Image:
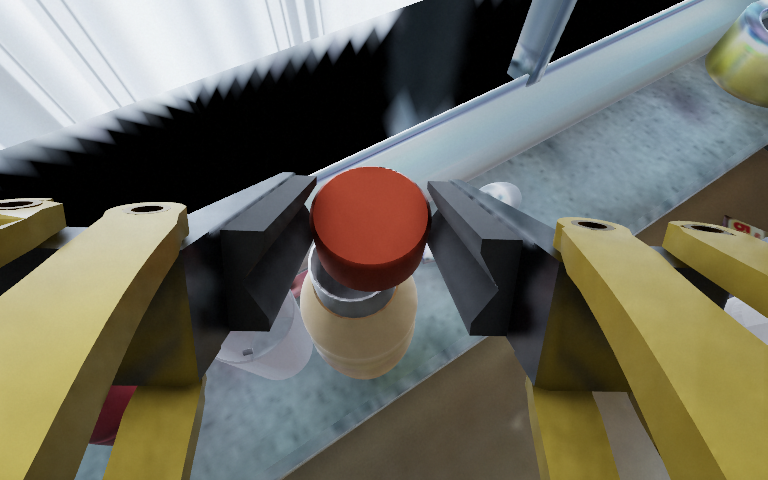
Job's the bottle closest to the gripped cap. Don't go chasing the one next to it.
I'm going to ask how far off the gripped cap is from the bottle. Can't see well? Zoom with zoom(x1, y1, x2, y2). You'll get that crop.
zoom(260, 160, 500, 400)
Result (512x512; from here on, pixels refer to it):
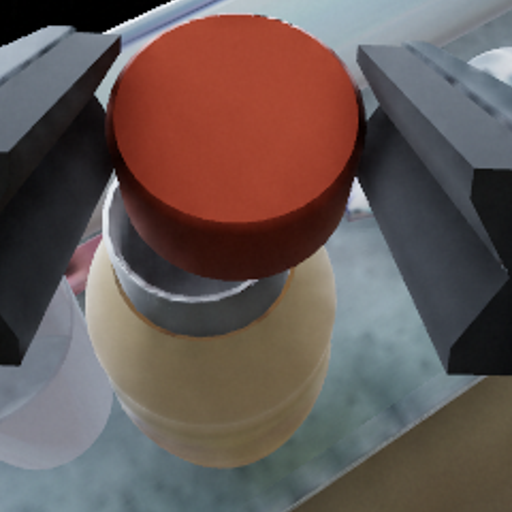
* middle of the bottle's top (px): [198, 214]
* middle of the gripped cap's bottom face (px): [236, 172]
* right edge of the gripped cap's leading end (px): [349, 163]
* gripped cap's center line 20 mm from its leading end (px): [236, 110]
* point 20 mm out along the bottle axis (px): [191, 162]
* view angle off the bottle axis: 25.4°
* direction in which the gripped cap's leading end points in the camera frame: [-0.03, 0.46, 0.88]
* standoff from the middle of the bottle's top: 12.1 mm
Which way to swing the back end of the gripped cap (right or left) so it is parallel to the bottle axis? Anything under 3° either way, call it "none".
none
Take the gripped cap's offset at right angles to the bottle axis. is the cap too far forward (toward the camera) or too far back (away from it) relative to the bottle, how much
too far back, 1.7 mm
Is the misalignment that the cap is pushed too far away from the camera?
Yes
